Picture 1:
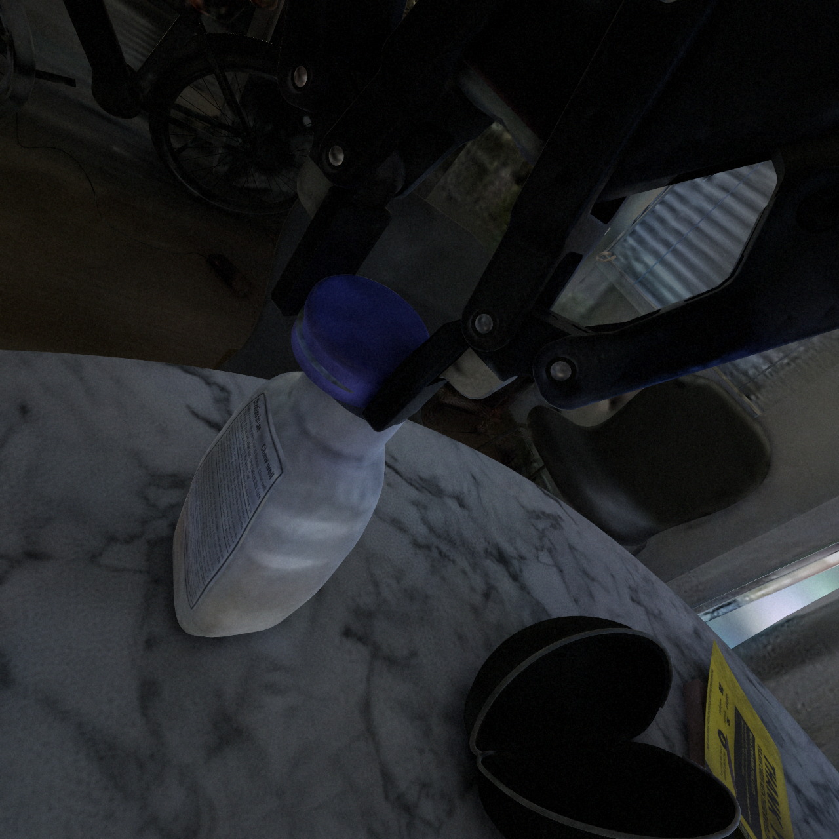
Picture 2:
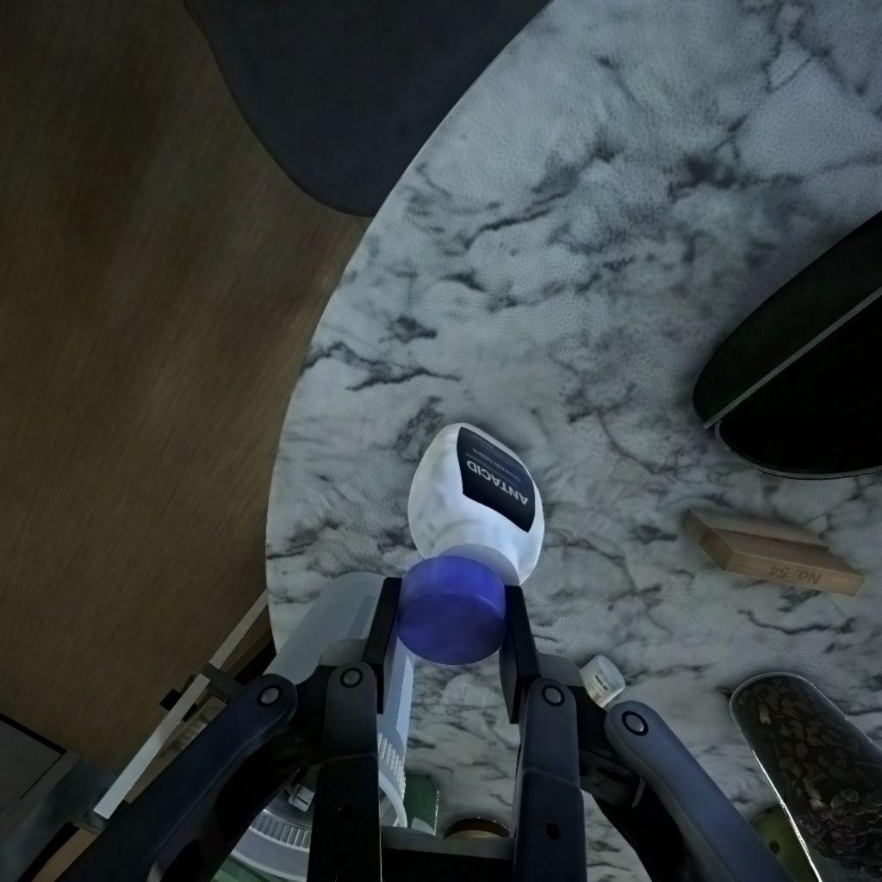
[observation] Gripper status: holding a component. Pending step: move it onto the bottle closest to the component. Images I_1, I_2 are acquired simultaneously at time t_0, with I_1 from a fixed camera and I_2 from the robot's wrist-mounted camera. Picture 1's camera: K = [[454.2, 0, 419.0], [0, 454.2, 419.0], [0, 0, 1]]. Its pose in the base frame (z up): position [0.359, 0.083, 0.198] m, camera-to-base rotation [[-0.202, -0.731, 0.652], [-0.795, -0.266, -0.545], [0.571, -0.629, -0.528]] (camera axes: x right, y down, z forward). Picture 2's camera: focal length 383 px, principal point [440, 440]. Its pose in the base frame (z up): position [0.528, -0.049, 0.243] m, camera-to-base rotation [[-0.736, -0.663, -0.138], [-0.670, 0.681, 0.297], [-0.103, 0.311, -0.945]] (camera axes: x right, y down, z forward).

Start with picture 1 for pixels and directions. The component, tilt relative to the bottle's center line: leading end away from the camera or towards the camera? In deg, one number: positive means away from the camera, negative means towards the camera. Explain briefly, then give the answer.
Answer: If it were straight, the component would be seen about 59° from end-on
It's seen about 49° from end-on
Its back end leans 59 - 49 = 10° towards the camera, so its leading end points away from the camera
Answer: 10
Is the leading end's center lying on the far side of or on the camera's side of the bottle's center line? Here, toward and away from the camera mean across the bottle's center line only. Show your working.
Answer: Picture 1: leading end at [353, 355], bottle at [365, 381]
Picture 2: leading end at [452, 594], bottle at [472, 584]
Let g be the gap along the axis, d the offset away from picture 1's camera, and s the offset to the right in picture 1
s ≈ -7.4 mm
In picture 1 it looks 4.2 mm out along the axis: 0.84 g + 0.54 d + 0.02 s = 4.2
In picture 2 it looks 4.0 mm out along the axis: 0.62 g - 0.74 d - 0.26 s = 4.0
Solving: g = 4.5 mm, d = 1.0 mm
Answer: far side
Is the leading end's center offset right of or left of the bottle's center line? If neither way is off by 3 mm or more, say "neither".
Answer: left
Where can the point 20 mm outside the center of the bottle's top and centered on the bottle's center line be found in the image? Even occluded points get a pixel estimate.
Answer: [400, 334]
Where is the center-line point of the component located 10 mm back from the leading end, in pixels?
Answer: [368, 333]
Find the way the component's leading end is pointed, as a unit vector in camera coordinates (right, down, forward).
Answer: [-0.51, 0.54, 0.67]
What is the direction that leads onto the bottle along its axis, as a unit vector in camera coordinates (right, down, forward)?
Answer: [-0.57, 0.63, 0.53]
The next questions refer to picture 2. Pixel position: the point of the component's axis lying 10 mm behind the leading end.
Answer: [451, 618]
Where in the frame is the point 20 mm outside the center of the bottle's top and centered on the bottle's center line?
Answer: [471, 625]
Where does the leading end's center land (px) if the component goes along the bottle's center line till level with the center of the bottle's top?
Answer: [453, 586]
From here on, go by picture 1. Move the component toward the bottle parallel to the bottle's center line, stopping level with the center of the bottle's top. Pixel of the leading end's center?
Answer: [346, 365]
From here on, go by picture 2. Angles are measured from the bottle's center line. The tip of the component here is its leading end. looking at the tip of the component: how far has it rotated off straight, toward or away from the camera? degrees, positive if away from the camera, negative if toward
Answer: -10°
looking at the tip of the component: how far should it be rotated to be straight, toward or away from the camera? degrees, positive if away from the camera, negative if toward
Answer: +10°
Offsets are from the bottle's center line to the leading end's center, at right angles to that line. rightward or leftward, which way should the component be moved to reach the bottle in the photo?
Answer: rightward
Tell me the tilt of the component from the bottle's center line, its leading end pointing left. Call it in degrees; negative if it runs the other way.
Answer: 3
